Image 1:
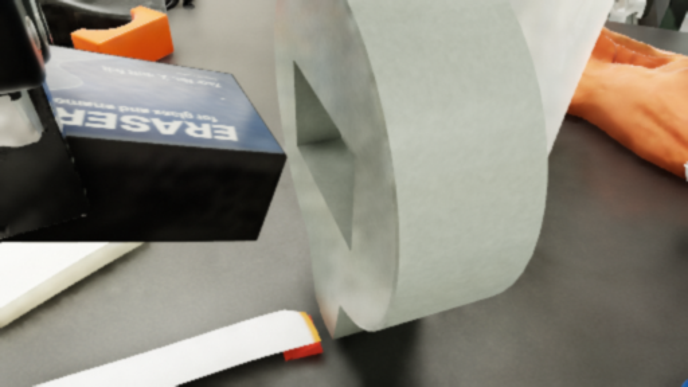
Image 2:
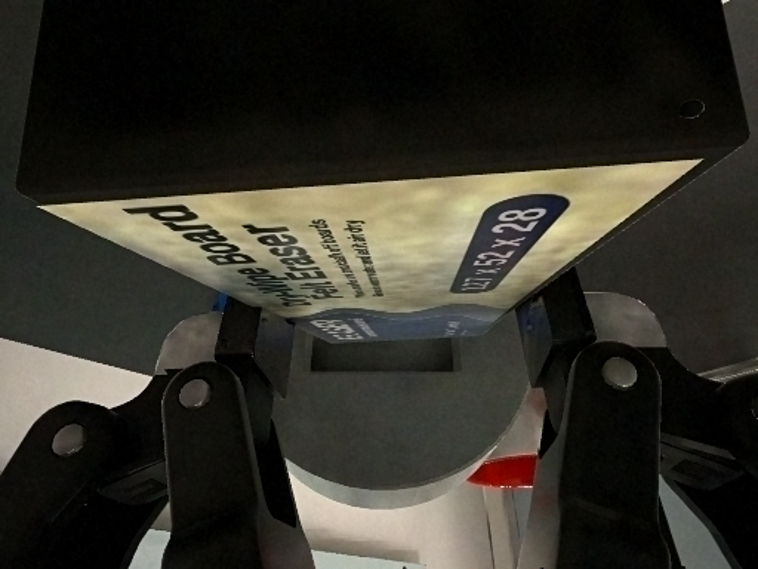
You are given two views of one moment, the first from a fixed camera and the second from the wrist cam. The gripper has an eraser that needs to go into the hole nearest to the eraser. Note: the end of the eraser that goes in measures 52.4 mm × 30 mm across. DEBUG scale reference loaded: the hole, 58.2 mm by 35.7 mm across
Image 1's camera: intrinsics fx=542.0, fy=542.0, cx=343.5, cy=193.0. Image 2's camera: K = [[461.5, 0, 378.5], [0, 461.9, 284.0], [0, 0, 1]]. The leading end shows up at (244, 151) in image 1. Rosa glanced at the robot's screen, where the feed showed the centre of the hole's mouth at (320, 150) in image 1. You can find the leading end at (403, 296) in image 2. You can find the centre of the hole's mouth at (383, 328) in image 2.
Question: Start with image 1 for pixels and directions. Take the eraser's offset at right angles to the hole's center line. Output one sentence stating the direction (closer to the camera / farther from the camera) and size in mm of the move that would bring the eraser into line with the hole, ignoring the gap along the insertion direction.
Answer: Move it 5.5 mm closer to the camera.
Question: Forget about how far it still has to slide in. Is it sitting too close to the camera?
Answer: No
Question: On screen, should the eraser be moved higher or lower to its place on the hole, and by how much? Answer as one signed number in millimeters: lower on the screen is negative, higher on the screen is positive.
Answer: -4.0 mm
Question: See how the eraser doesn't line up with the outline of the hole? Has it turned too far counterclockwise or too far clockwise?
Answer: counterclockwise
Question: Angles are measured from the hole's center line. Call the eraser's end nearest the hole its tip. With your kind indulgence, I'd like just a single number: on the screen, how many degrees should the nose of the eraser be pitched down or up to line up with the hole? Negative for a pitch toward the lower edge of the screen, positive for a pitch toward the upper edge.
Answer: +14°
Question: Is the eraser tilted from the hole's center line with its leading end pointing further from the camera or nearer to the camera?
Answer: further
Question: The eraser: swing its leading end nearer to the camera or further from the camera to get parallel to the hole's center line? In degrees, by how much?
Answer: nearer, 17°
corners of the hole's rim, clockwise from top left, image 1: (292, 57), (355, 156), (351, 253), (297, 146)
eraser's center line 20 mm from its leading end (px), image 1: (180, 146)
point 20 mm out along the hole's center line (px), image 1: (257, 162)
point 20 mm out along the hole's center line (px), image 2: (383, 300)
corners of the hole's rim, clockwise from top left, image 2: (310, 288), (454, 289), (463, 372), (302, 371)
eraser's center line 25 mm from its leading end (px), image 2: (401, 280)
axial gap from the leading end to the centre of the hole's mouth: 22.6 mm
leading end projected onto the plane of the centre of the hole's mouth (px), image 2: (400, 328)
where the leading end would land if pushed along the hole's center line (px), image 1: (314, 138)
